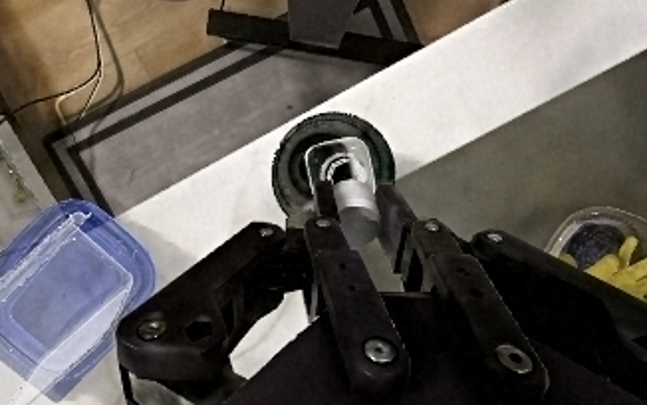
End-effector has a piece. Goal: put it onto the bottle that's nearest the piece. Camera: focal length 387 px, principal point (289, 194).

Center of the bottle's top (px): (346, 177)

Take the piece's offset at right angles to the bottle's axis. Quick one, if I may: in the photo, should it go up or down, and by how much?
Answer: Up, 9.2 mm
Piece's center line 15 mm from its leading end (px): (353, 221)

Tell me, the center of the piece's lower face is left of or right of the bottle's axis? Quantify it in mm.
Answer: Left, 1.0 mm

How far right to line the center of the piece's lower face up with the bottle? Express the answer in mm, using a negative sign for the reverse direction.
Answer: 1.0

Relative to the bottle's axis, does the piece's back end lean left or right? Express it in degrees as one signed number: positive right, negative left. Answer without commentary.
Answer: 1.2
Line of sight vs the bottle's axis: 8.3 deg

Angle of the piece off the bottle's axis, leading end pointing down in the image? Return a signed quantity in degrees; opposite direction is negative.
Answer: -30.4
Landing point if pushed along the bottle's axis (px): (344, 196)
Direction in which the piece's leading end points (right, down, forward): [0.00, -0.60, 0.80]
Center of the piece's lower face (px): (348, 200)

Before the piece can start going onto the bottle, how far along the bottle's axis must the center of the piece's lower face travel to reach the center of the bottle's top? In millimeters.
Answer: Hard to tell when looking along the axis: about 6 to 26 mm. A look from the side would help.
